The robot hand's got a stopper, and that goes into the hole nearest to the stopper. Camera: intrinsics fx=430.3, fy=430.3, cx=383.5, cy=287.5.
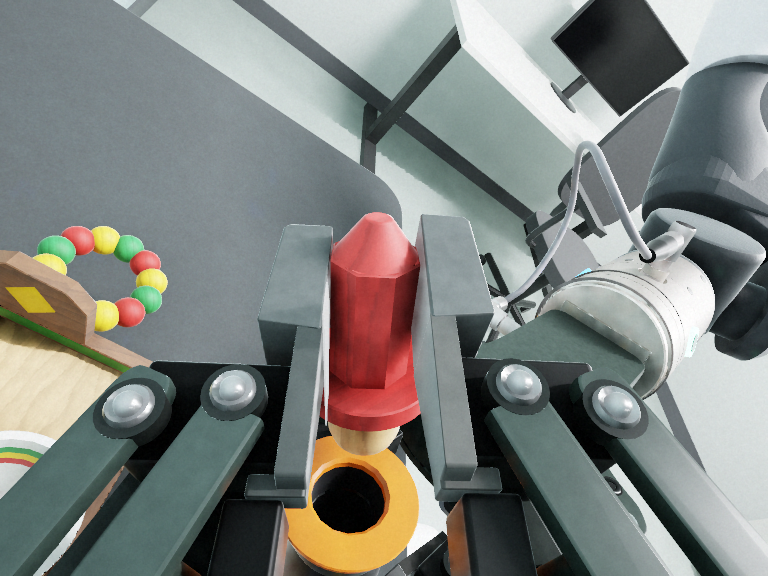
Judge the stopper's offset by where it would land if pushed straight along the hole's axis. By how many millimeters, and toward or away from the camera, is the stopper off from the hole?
8.2 mm away from the camera.
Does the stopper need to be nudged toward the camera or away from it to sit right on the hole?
Toward it
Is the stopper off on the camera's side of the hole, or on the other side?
the other side
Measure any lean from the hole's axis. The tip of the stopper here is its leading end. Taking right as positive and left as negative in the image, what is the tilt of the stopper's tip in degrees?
7.2°
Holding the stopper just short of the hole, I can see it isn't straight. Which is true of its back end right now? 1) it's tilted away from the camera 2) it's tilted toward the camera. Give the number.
2
